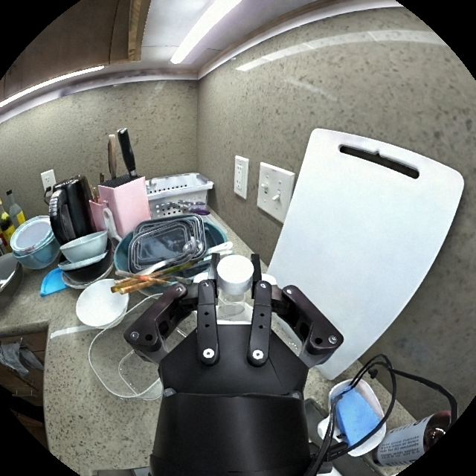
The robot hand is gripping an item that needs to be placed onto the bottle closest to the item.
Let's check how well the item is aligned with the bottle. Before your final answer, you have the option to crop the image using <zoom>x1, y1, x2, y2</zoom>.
<zoom>190, 240, 290, 340</zoom>
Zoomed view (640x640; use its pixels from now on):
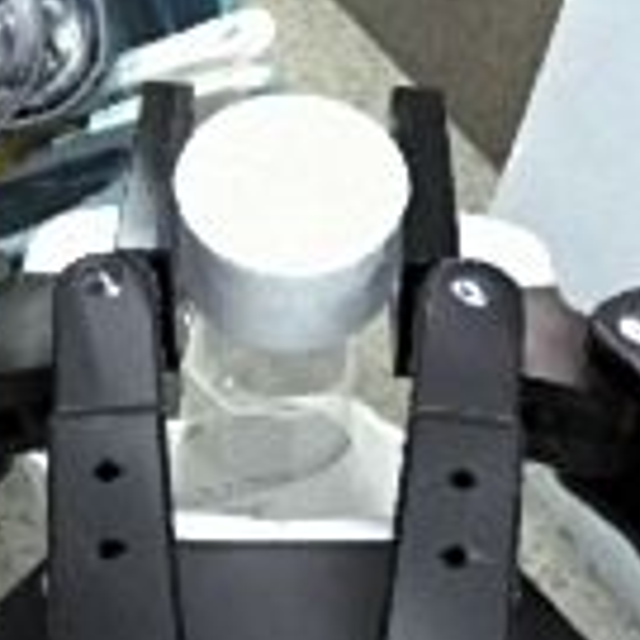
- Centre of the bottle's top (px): (271, 350)
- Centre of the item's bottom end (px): (289, 256)
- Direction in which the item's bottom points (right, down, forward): [-0.03, 0.74, 0.67]
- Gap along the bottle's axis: 10.9 mm
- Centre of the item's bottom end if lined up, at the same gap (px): (273, 296)
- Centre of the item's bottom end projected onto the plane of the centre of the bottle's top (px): (286, 310)
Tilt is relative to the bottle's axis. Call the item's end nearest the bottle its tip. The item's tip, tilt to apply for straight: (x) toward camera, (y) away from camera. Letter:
x
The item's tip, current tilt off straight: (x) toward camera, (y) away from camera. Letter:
y
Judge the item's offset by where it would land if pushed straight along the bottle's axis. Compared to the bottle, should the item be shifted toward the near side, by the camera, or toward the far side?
Toward the near side, 7.6 mm.
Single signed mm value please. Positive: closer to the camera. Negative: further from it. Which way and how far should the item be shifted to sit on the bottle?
7.6
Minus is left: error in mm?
1.9 mm
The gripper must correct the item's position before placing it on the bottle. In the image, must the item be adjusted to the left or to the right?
To the left
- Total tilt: 10°
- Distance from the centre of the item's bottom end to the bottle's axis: 7.8 mm
